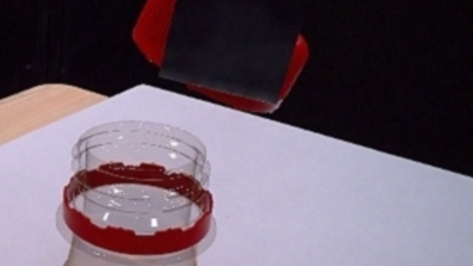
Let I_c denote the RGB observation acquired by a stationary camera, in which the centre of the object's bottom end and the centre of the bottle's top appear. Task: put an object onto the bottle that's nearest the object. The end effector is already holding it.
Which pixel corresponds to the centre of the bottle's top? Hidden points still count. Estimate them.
[142, 144]

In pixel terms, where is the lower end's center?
[205, 68]

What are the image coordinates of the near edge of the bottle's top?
[136, 173]

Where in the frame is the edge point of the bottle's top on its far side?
[146, 120]

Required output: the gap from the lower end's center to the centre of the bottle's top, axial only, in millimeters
16.7 mm

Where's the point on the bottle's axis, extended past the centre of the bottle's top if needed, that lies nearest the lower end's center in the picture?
[148, 63]

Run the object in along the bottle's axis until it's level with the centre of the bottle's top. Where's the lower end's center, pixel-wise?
[195, 150]
